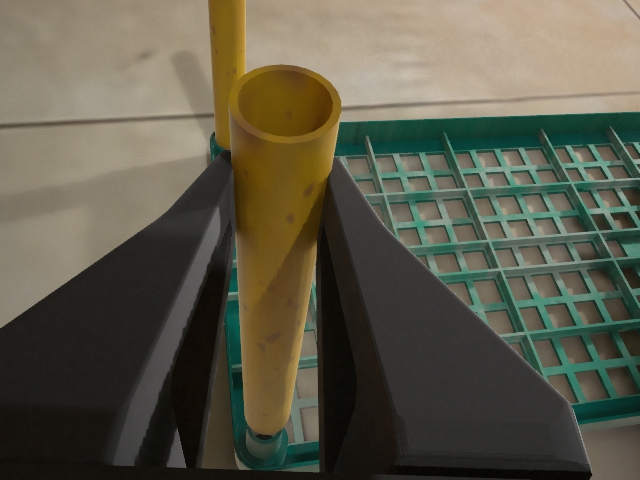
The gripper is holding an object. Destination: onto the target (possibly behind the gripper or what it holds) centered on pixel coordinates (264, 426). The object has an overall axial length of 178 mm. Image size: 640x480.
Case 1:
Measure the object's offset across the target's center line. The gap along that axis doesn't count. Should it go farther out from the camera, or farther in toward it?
Farther in toward the camera, 4.7 mm.
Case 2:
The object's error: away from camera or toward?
Away from the camera.
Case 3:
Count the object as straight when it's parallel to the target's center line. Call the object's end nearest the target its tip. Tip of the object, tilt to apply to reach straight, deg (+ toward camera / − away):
1.9°
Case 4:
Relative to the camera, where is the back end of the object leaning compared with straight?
Toward the camera
